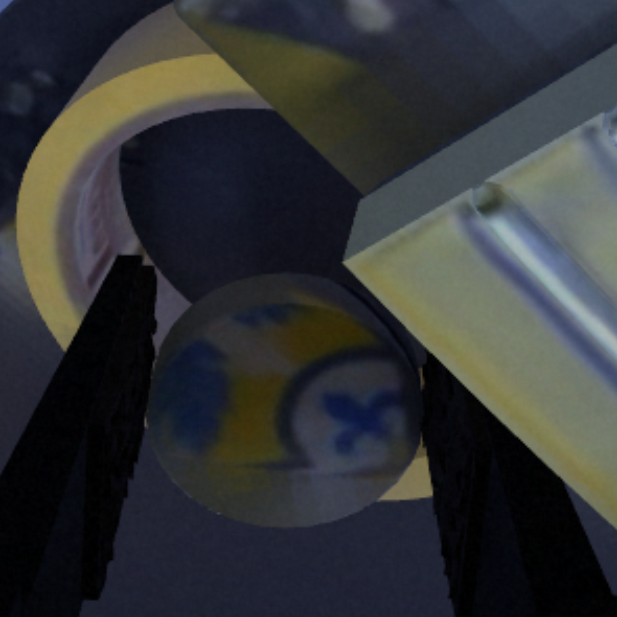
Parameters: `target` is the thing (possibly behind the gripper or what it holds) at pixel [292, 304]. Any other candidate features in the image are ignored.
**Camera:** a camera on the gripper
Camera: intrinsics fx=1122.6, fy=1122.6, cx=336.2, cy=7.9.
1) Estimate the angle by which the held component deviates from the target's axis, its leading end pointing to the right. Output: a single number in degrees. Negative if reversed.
-11
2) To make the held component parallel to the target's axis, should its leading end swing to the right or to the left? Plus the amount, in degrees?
right, 11 deg
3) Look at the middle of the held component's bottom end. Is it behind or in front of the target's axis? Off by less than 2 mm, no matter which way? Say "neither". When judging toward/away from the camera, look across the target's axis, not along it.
behind
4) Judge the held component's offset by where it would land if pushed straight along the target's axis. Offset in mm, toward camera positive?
-7 mm
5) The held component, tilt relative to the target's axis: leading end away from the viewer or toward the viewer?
away
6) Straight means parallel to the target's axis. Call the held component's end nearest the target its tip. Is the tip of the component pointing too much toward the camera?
No
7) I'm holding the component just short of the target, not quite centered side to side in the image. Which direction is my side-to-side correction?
Leftward.
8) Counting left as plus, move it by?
3 mm
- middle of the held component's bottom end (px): (287, 378)
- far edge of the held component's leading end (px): (258, 477)
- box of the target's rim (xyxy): [71, 109, 535, 464]
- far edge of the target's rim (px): (244, 444)
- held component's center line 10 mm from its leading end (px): (285, 420)
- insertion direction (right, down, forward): [0.23, -0.50, 0.83]
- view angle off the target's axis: 48 deg
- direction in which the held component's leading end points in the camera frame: [-0.02, -0.35, 0.94]
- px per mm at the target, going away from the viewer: 4.1
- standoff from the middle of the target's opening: 9 mm
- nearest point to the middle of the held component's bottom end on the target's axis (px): (278, 344)
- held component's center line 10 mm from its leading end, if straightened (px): (270, 427)
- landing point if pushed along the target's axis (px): (301, 338)
